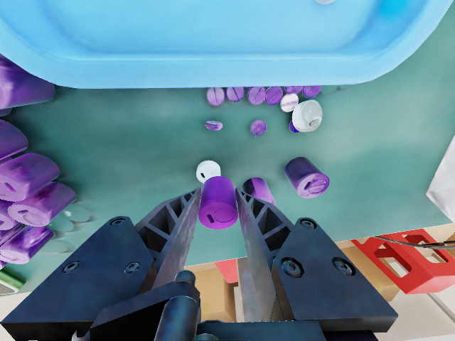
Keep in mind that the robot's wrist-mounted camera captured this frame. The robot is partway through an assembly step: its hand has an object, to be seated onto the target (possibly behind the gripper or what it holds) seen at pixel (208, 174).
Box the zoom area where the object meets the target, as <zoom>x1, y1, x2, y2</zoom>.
<zoom>160, 130, 260, 230</zoom>
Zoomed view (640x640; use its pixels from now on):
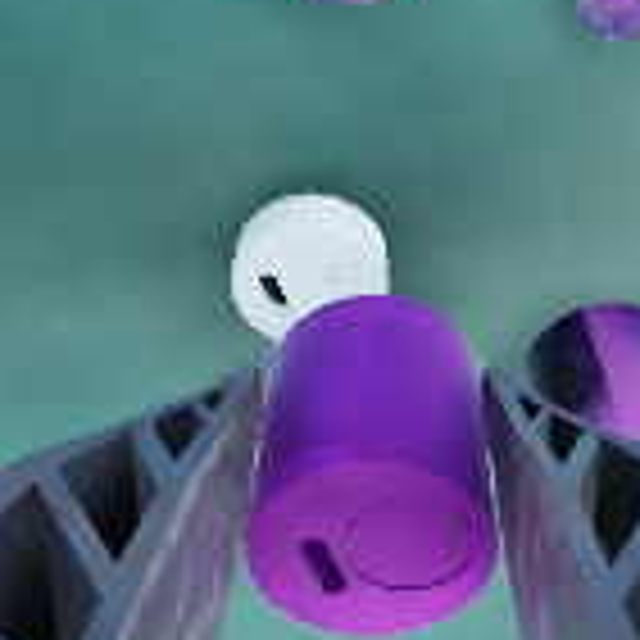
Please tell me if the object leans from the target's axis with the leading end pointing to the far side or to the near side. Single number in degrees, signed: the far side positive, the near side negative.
0
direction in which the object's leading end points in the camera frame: [-0.05, -0.53, 0.84]
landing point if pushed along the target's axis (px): (371, 299)
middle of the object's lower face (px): (373, 377)
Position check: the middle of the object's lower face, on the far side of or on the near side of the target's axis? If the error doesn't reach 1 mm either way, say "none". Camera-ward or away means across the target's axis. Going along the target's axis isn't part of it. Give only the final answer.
far side
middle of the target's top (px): (310, 287)
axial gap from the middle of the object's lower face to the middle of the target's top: 18.1 mm
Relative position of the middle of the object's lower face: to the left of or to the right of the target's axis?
right
